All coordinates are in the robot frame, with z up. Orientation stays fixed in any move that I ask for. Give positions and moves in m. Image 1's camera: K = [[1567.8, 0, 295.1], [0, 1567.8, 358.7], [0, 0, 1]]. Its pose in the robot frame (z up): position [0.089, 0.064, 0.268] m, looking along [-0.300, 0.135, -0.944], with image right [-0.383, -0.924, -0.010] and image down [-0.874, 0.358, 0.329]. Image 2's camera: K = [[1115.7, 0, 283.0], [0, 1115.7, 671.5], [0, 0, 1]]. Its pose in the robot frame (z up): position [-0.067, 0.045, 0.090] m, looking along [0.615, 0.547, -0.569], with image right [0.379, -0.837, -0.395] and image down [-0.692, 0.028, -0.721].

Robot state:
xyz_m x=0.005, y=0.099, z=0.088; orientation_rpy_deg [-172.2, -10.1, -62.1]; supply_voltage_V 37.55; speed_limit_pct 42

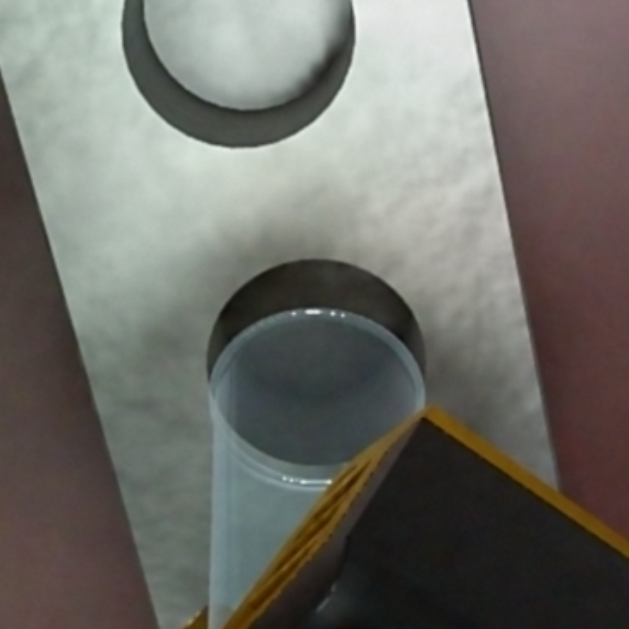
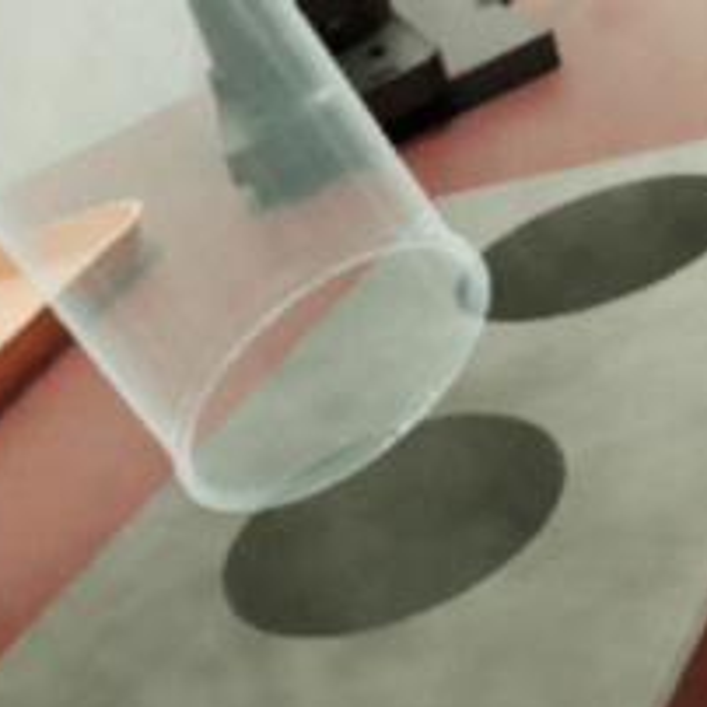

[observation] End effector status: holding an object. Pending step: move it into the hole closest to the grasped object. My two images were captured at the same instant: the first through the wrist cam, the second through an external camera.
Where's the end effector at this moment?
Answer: x=0.005, y=0.099, z=0.088
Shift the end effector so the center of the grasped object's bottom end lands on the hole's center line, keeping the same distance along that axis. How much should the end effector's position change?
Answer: x=0.000, y=0.000, z=0.000
